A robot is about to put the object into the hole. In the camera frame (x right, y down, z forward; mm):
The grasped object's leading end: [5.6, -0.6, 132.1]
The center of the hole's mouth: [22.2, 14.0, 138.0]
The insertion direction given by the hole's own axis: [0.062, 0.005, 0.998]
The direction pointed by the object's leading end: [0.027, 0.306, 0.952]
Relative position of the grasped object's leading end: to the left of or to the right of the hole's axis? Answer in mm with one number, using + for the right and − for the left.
-16.3

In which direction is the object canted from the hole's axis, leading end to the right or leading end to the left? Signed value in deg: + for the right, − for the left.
-2

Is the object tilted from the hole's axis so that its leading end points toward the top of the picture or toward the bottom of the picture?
down

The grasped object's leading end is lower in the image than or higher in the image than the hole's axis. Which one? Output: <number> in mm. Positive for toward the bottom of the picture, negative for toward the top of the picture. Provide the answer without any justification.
-14.6
